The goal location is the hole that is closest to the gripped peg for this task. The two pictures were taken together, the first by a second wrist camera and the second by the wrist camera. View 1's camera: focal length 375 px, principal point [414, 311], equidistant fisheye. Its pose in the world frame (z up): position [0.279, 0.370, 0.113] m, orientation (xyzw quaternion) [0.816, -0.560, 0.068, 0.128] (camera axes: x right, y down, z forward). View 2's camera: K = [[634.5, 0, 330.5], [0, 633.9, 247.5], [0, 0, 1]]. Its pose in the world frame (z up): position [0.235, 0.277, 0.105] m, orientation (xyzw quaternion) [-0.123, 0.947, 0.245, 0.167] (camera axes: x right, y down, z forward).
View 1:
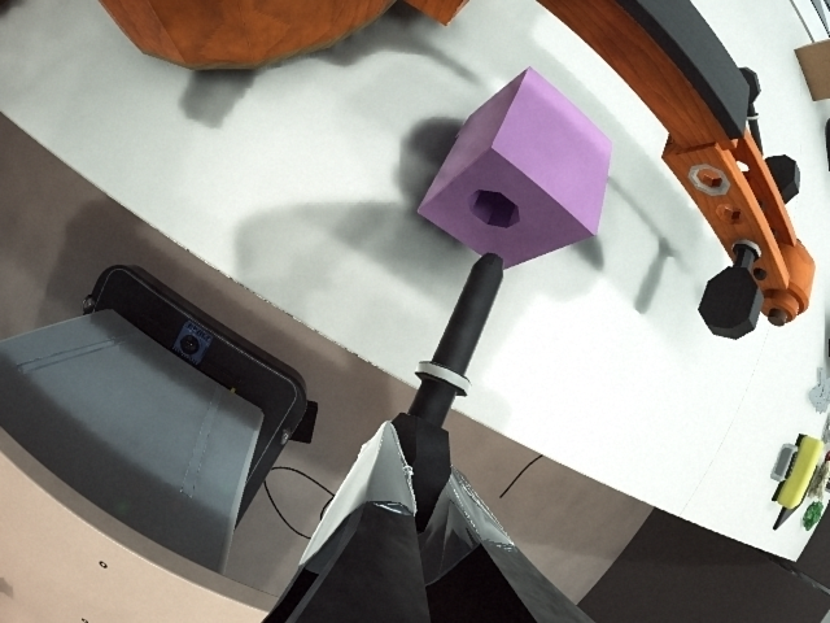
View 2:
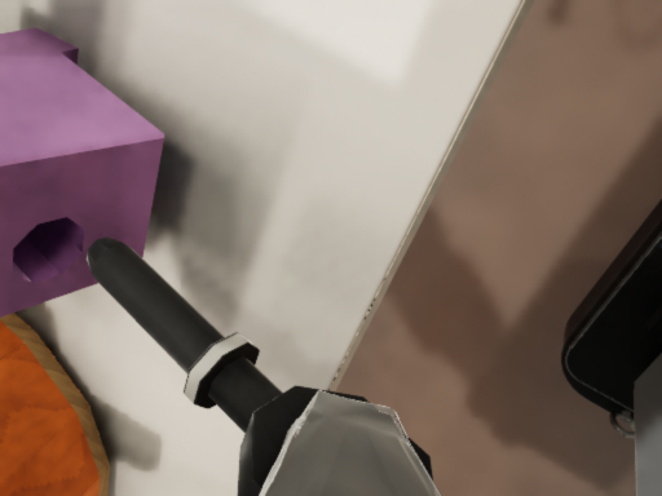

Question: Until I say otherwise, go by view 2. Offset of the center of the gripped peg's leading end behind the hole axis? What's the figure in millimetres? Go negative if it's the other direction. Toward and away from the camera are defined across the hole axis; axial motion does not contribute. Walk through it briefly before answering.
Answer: View 2: leading end at [99, 249], hole at [49, 250]
View 1: leading end at [493, 258], hole at [493, 209]
Let g be the gap along the axis, d the offset away from view 2's camera, and s the offset to the right in view 2
s ≈ 5.8 mm
In view 2 it looks 4.6 mm out along the axis: 0.75 g + 0.66 d - 0.02 s = 4.6
In view 1 it looks 4.5 mm across the axis (right is positive): -0.97 d + 0.23 s = 4.5
Solving: g = 9.2 mm, d = -3.3 mm
Answer: -3.3
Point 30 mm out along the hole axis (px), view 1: [444, 322]
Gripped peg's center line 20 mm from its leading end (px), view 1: [462, 334]
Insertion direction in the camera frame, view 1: [0.41, -0.86, 0.30]
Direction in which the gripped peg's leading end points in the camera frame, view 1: [0.41, -0.86, 0.31]
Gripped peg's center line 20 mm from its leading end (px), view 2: [176, 325]
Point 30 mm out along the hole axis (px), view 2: [158, 363]
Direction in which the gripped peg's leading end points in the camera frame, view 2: [-0.72, -0.56, 0.41]
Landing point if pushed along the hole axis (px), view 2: [67, 218]
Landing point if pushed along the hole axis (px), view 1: [505, 227]
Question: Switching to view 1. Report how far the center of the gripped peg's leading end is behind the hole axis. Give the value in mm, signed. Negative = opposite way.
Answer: 5.0
